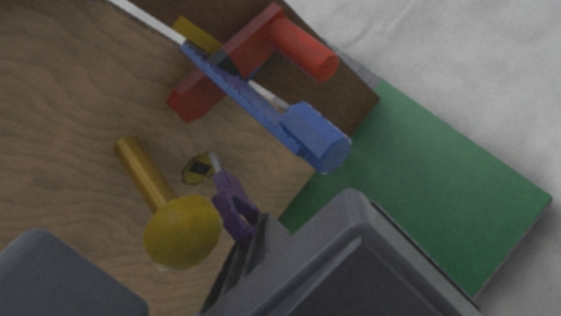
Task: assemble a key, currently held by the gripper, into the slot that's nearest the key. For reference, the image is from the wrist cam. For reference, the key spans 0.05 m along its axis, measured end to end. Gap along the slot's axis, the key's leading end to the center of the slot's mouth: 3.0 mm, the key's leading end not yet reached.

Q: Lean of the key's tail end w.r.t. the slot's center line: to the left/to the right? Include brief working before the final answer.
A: Leading end at [214, 153]
30 mm back along its center line: [237, 204]
If it were straight, that would be at [251, 197]
The difference has a component of 15.2 px to the left
At about 2.48 px/mm, that's 15.2 / 2.48 = 6.1 mm
Its tail end leans asin(6.1 / 30) = 12° that way, so its leading end points to the right
Answer: Left
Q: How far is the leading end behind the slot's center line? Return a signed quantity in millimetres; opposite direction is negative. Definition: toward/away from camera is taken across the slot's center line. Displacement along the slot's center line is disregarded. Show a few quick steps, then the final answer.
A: Leading end at [214, 153], slot at [200, 168]
Gap along the axis ≈ 3.0 mm
Pushed straight in, it lands at [210, 149]
Its miss has a component of 7.8 px toward the viewer
Scale that way ≈ 1.29 px/mm
Offset = 7.8 / 1.29 = 6.0 mm
Answer: -6.0
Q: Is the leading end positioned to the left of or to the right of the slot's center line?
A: Right
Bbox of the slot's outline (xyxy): [189, 161, 210, 174]
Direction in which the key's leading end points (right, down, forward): [-0.47, -0.60, 0.65]
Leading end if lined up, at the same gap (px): [203, 172]
